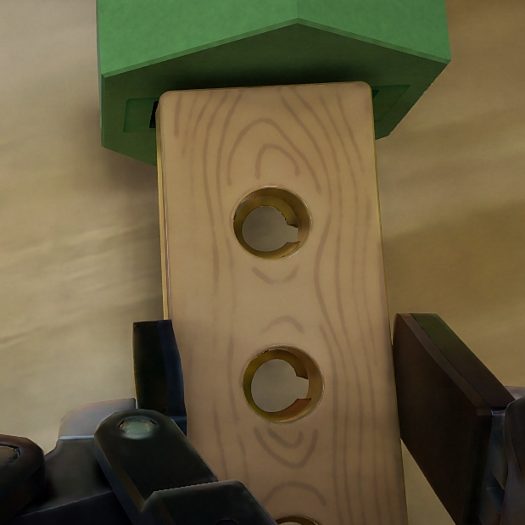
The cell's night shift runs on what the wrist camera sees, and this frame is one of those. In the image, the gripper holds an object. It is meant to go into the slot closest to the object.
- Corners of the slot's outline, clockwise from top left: (153, 98), (379, 89), (358, 119), (149, 128)
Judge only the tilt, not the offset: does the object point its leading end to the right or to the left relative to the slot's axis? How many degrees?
Right, 1 degree
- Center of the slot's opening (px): (260, 109)
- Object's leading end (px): (259, 89)
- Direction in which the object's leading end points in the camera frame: [-0.04, -0.99, 0.17]
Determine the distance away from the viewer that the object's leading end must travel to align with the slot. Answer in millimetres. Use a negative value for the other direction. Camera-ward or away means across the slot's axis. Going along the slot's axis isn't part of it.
15.9
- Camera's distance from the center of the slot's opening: 20.7 cm
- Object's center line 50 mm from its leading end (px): (275, 340)
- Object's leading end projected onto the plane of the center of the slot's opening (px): (258, 79)
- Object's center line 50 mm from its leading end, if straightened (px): (278, 340)
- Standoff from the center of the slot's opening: 2.1 mm
